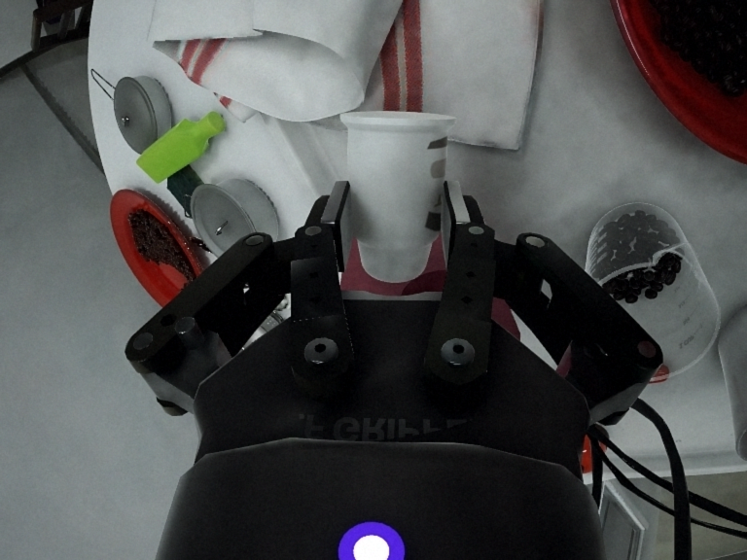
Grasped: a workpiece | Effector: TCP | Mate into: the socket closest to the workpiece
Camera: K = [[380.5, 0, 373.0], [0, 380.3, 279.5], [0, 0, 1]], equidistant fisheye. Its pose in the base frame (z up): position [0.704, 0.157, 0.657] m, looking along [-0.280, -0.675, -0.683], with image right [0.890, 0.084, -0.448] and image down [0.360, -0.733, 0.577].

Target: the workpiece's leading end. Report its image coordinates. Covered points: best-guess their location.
(393, 272)
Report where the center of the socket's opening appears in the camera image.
(440, 292)
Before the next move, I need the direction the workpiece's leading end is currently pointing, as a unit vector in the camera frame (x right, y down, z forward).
[-0.01, 0.88, 0.48]
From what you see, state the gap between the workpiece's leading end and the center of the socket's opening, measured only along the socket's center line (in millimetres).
26
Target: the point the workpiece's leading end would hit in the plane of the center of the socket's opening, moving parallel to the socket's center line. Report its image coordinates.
(404, 315)
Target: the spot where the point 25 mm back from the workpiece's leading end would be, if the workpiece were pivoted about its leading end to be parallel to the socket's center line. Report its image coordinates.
(381, 224)
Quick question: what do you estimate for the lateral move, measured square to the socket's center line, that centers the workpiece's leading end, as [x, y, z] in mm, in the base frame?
[11.2, 4.2, -20.8]
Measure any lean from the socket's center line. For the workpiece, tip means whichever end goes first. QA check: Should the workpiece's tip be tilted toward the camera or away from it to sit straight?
The tip should be tilted 5° away from the camera.
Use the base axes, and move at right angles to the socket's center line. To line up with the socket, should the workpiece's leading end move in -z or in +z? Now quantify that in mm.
21 mm -z
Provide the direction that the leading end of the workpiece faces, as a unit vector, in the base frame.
[0.18, -0.97, 0.18]
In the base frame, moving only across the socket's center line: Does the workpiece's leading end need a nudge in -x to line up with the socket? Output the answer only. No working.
no
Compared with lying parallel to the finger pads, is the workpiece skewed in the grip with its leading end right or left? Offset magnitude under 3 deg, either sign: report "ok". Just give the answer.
ok
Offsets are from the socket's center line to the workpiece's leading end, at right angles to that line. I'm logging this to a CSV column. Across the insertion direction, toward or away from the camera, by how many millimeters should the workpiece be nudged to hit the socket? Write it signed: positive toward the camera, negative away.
-13
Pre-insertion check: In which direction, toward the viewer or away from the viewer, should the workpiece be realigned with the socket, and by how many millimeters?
Away from the viewer, 13 mm
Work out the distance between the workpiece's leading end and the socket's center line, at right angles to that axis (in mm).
24
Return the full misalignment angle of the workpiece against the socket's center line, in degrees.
15
